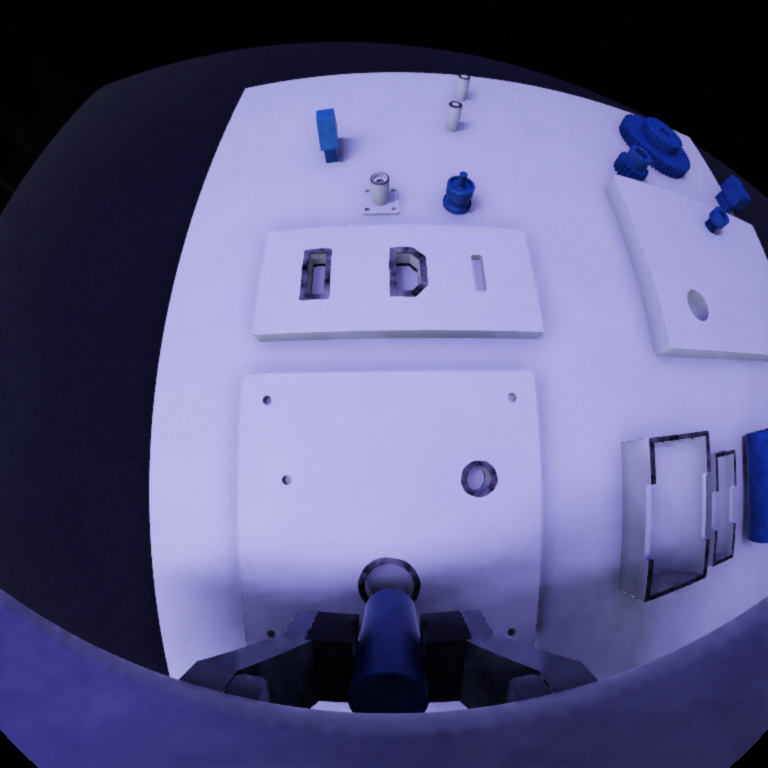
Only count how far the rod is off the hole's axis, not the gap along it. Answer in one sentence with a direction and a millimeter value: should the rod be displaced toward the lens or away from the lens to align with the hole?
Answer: It should be displaced 3 mm toward the lens.
